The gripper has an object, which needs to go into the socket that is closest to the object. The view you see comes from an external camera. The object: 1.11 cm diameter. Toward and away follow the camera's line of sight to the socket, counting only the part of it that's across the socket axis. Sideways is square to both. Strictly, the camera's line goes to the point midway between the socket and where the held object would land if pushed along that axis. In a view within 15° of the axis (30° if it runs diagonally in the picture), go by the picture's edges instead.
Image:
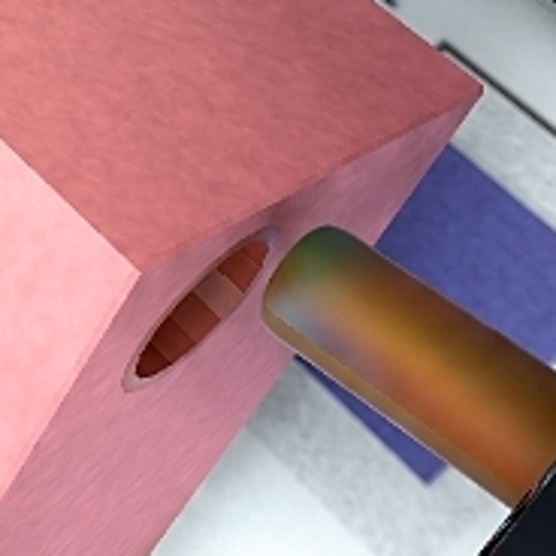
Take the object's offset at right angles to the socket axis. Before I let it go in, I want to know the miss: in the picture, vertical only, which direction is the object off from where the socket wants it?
Up
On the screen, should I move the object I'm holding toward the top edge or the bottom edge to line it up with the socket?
bottom
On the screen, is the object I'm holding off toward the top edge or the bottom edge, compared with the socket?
top
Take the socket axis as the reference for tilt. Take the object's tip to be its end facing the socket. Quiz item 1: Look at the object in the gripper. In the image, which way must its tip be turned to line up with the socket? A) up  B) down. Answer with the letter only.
A
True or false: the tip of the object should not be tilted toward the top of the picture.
False
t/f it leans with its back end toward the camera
true
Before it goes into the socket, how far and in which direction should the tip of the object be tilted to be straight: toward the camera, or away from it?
5.2° toward the camera
